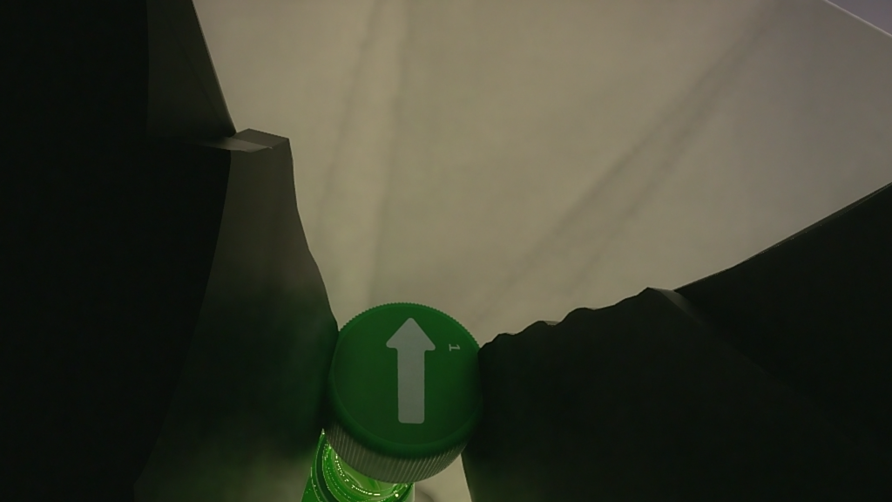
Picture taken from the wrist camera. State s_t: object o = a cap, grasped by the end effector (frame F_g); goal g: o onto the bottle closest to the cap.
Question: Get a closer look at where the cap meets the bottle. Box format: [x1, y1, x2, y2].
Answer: [190, 132, 560, 502]
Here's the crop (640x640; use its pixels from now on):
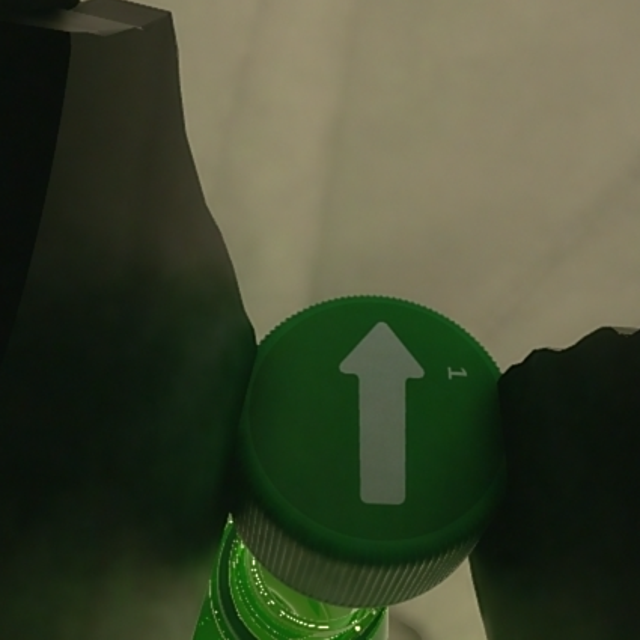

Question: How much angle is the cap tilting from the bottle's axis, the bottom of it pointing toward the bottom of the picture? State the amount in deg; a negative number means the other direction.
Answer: 3

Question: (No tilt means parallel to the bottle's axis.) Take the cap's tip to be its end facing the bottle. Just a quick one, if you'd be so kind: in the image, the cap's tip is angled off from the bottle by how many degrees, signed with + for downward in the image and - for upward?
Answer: +3°

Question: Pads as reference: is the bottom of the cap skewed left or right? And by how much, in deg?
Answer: 1° left

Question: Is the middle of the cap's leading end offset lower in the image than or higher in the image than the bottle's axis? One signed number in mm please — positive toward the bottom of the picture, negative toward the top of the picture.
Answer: 5.1

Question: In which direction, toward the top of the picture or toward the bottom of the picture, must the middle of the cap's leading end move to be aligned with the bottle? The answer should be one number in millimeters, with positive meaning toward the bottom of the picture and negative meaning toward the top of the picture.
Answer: -5.1

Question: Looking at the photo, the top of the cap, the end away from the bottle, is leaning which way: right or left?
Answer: left

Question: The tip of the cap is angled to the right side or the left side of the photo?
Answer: It is angled to the right side.

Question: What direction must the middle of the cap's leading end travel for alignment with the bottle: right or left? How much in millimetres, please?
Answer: 6.1 mm right

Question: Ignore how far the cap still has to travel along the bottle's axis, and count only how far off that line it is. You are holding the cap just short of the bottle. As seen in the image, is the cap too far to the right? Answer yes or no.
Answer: No

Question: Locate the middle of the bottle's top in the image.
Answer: [325, 545]

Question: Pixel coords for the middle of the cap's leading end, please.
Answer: [363, 462]

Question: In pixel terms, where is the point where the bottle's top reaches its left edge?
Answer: [249, 536]

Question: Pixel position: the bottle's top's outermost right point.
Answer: [397, 553]

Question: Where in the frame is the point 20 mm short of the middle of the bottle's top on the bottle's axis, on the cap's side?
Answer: [357, 503]

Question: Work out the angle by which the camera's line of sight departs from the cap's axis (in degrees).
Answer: 26

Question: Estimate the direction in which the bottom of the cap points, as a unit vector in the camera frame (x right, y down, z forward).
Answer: [-0.23, 0.69, 0.68]

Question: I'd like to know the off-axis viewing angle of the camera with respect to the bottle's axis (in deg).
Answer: 20

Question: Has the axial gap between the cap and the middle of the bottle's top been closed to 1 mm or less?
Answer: No

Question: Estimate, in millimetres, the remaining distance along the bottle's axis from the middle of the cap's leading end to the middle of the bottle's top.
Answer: 46.1 mm

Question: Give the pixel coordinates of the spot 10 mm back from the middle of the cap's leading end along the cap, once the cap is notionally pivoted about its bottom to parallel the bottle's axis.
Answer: [389, 424]

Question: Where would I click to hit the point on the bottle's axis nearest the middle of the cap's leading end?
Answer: [416, 427]

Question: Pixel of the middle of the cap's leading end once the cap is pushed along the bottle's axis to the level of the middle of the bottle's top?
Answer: [283, 575]
